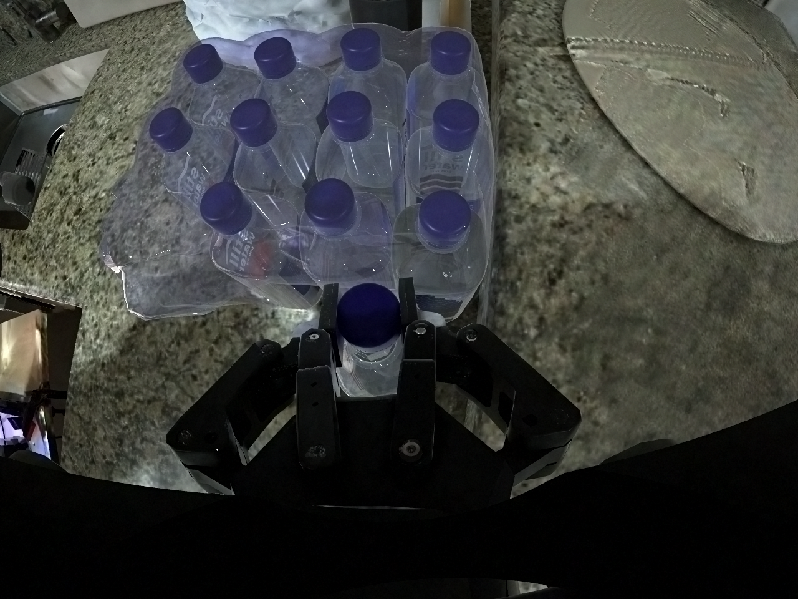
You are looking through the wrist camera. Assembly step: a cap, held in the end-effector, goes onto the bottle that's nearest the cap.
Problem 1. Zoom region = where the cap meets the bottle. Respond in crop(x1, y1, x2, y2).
crop(300, 260, 420, 380)
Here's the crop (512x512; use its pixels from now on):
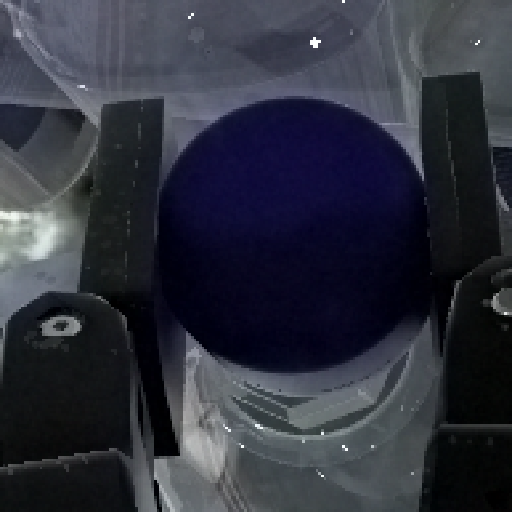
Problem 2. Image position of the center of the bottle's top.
[294, 316]
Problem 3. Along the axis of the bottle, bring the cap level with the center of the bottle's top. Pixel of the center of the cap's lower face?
[311, 273]
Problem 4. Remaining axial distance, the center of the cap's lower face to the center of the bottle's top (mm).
Can't tell exactly when looking along the axis: roughly 0 to 20 mm. A side view would settle it.
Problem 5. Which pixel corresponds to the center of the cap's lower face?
[308, 268]
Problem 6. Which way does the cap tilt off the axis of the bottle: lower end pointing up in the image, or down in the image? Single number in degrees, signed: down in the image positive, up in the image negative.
4
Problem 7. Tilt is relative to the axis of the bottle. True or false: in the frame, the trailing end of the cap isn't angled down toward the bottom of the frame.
True
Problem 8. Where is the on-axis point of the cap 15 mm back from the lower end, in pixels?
[293, 237]
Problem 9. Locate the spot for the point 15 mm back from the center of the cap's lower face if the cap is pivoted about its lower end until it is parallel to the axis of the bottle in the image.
[294, 246]
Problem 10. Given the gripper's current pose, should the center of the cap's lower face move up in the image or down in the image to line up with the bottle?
Down
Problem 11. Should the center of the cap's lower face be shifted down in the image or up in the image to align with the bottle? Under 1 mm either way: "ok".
Down
